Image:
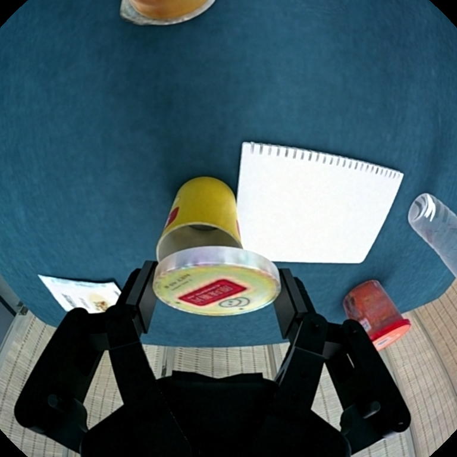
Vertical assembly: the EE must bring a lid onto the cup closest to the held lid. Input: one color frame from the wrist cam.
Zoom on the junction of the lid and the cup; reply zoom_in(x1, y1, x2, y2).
zoom_in(110, 130, 340, 360)
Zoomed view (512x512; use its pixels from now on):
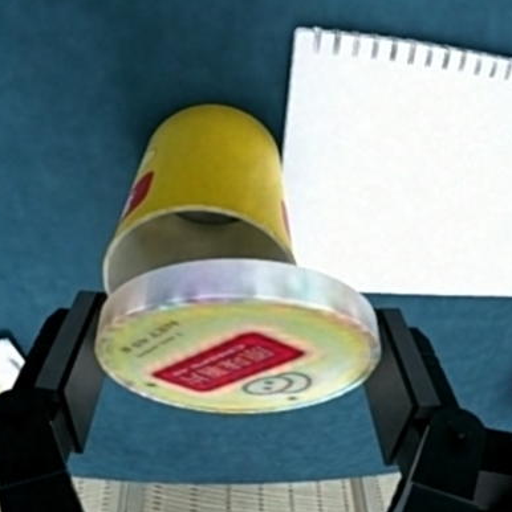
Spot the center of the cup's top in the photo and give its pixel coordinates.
[200, 289]
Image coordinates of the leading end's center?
[238, 339]
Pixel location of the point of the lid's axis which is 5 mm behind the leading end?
[237, 357]
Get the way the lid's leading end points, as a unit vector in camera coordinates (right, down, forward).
[-0.02, -0.75, 0.66]
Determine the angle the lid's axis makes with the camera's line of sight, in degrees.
63°
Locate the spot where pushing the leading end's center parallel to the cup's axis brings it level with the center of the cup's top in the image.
[238, 252]
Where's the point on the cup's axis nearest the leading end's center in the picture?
[193, 375]
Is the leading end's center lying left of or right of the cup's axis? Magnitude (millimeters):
Right, 11.7 mm
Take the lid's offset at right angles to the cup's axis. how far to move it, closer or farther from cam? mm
farther, 16.9 mm
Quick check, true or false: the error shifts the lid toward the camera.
True
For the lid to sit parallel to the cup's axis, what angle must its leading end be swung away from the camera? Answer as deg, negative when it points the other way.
+14
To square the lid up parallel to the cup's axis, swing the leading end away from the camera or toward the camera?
Away
